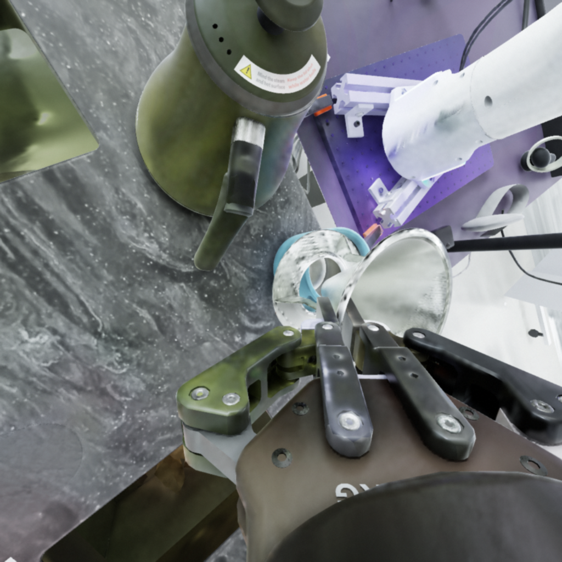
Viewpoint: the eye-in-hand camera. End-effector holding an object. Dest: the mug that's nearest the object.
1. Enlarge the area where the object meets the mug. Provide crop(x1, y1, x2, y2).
crop(90, 150, 380, 440)
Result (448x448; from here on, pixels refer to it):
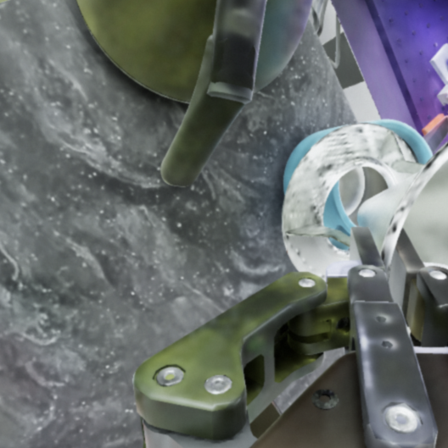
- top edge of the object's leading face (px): [371, 123]
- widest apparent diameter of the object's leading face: 171 px
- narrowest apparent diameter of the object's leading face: 130 px
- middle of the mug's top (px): [389, 183]
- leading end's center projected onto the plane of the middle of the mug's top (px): [342, 207]
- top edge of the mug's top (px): [392, 118]
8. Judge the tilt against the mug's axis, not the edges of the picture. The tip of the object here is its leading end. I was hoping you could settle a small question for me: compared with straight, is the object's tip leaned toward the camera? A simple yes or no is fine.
Yes
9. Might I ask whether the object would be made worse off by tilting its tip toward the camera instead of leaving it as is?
Yes
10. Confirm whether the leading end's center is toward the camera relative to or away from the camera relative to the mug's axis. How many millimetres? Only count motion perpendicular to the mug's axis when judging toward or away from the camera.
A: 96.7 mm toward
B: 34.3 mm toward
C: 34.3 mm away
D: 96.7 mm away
B
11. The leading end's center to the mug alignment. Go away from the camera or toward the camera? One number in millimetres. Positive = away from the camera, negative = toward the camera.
+34.3
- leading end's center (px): [356, 209]
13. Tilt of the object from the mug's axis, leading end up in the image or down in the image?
up
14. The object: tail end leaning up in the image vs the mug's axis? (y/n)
no
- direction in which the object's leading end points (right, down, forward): [-0.50, -0.23, 0.84]
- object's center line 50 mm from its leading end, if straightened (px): [415, 215]
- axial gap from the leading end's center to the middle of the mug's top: 16.2 mm
